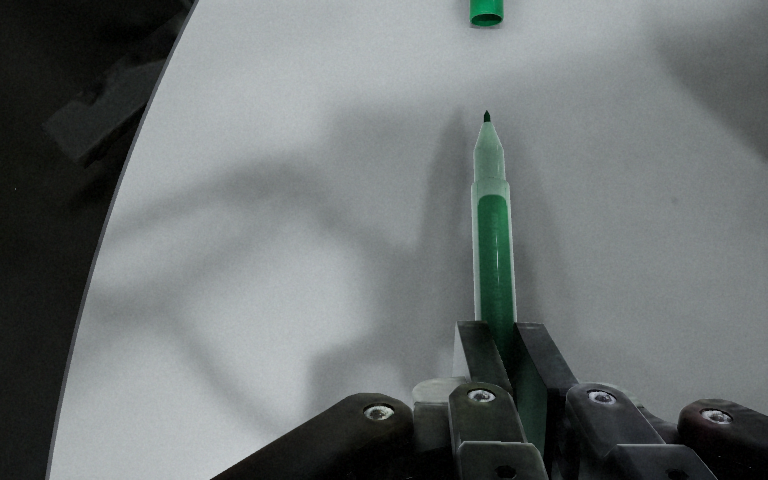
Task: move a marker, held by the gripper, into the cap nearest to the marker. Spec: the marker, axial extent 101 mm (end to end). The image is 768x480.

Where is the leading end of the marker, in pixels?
(486, 109)

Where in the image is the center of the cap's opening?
(486, 20)

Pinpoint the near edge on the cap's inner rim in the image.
(486, 13)

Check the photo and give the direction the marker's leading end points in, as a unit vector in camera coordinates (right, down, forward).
[0.02, -0.91, 0.41]

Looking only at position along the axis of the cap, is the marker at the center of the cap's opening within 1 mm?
No

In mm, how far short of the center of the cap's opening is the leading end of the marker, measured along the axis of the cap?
29.7 mm

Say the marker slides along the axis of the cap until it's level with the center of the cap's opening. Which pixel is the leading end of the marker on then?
(486, 9)

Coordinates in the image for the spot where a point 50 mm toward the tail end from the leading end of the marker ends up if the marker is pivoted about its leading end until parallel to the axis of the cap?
(487, 284)

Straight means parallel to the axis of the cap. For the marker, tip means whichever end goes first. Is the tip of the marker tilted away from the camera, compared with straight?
Yes

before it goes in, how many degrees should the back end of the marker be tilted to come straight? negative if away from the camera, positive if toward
-18°

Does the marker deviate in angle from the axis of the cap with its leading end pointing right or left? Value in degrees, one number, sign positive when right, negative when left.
-2

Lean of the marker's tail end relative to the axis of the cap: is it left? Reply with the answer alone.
No

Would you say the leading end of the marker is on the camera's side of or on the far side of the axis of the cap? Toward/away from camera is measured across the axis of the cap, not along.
Camera's side
